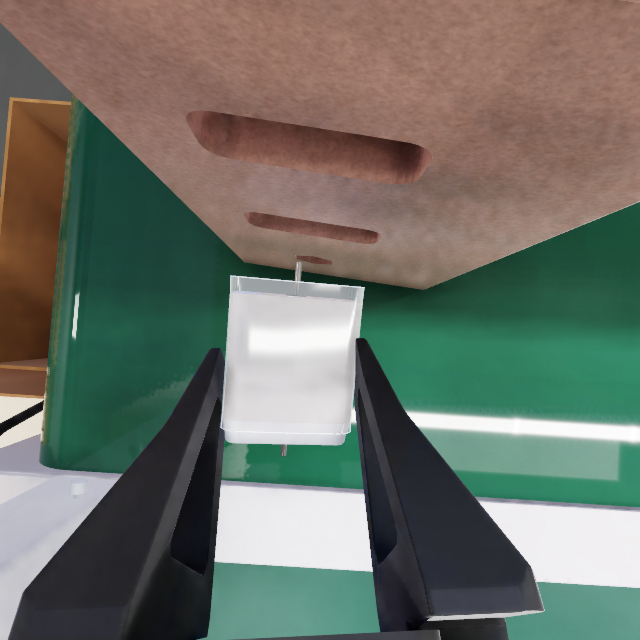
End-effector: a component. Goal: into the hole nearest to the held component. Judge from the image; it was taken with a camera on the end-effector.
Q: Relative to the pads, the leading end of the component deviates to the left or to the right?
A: right

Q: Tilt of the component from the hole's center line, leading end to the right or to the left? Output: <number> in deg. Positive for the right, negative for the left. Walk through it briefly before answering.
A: Leading end at (299, 261)
50 mm back along its center line: (286, 415)
If it were straight, that would be at (274, 418)
The difference has a component of 11.1 px to the right
At about 3.12 px/mm, that's 11.1 / 3.12 = 3.6 mm
Its rear end leans asin(3.6 / 50) = 4° that way, so its leading end points to the left
Final answer: -4

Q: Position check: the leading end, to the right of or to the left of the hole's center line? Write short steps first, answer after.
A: Leading end at (299, 261), hole at (312, 229)
Gap along the axis ≈ 10.8 mm
Pushed straight in, it lands at (304, 228)
Its miss has a component of 8.3 px to the left
Scale that way ≈ 3.16 px/mm
Offset = 8.3 / 3.16 = 2.6 mm
Final answer: left

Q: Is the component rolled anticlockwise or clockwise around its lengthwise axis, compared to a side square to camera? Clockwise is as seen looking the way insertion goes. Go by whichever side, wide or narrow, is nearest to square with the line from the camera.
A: clockwise

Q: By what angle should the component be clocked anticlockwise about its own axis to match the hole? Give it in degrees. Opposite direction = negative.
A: 9

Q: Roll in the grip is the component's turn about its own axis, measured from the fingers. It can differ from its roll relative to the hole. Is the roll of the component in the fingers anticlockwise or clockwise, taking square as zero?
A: clockwise

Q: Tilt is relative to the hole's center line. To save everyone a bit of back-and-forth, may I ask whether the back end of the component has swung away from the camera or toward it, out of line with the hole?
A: Away
